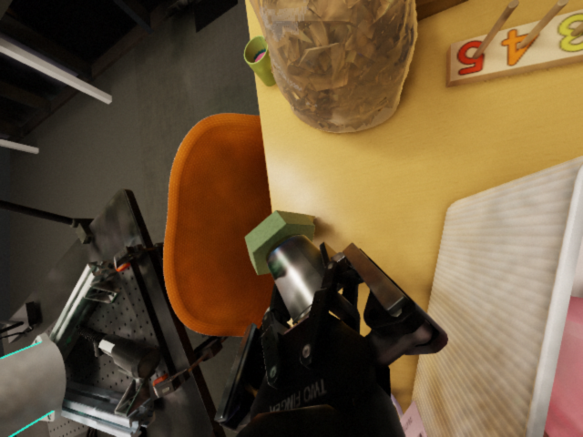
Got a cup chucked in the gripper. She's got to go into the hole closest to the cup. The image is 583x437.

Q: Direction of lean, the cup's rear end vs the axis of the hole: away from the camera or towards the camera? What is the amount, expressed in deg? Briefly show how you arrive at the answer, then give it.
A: If it were straight, the cup would be seen about 59° from end-on
It's seen about 69° from end-on
Its rear end leans 69 - 59 = 10° away from the camera, so its leading end points towards the camera
Answer: Away, 10°
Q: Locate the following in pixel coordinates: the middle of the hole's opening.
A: (286, 250)
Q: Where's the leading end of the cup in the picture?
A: (286, 250)
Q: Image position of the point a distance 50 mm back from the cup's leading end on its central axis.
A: (314, 289)
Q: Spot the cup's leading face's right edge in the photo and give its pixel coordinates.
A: (305, 236)
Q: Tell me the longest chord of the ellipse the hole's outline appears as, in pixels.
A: 46 px
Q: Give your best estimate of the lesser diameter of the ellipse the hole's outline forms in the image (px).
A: 24 px
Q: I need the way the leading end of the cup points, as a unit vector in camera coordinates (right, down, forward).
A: [-0.55, -0.68, 0.48]
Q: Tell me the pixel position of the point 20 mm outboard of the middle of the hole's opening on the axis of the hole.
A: (294, 263)
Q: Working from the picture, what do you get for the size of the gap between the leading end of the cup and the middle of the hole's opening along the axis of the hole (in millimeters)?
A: 10.7 mm
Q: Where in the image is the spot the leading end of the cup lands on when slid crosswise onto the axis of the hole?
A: (290, 257)
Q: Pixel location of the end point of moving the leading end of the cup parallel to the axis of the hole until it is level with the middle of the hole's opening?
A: (282, 243)
